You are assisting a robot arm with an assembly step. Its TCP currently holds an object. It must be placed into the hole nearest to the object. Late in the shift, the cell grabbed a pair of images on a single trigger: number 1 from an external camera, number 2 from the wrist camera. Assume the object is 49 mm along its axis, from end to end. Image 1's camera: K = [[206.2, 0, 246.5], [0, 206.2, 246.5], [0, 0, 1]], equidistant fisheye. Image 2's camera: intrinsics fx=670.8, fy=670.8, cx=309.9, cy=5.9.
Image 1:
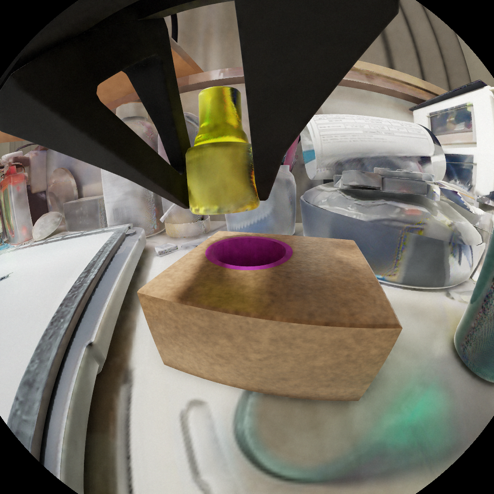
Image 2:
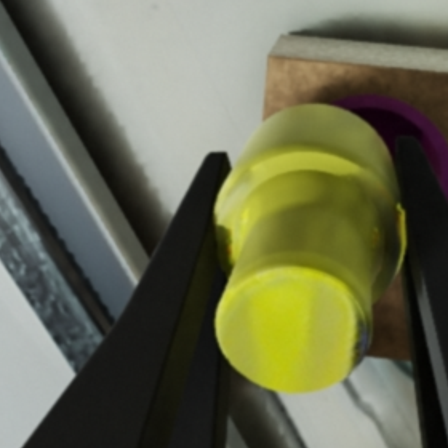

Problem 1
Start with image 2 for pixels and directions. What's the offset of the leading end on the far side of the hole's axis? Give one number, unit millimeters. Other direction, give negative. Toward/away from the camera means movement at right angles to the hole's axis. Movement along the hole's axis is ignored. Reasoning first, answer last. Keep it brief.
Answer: Image 2: leading end at [316, 181], hole at [369, 179]
Image 1: leading end at [224, 208], hole at [248, 249]
Let g be the gap along the axis, d the offset away from image 2's camera, and s the offset to the right in image 2
s ≈ -10.0 mm
In image 2 it looks -0.9 mm out along the axis: 0.34 g + 0.94 d + 0.1 s = -0.9
In image 1 it looks 16.7 mm out along the axis: 0.93 g - 0.36 d - 0.05 s = 16.7
Solving: g = 15.3 mm, d = -5.4 mm
Answer: -5.4
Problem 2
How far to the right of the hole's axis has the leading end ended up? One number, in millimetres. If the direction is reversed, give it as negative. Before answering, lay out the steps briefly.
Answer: Leading end at [316, 181], hole at [369, 179]
Gap along the axis ≈ 15.3 mm
Pushed straight in, it lands at [318, 155]
Its miss has a component of 49.3 px to the left
Scale that way ≈ 4.94 px/mm
Offset = 49.3 / 4.94 = 10.0 mm
Answer: -10.0
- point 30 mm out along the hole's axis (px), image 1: [246, 171]
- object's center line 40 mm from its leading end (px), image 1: [219, 111]
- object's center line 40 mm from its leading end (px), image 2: [299, 294]
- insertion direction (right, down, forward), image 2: [0.04, -0.09, 1.00]
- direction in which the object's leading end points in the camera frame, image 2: [0.06, -0.08, 0.99]
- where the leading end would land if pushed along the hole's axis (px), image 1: [226, 244]
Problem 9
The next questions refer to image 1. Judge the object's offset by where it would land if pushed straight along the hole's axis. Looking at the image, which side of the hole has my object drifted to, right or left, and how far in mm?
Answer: Left, 8.7 mm
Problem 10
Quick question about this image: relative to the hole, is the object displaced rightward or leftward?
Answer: It's displaced leftward.
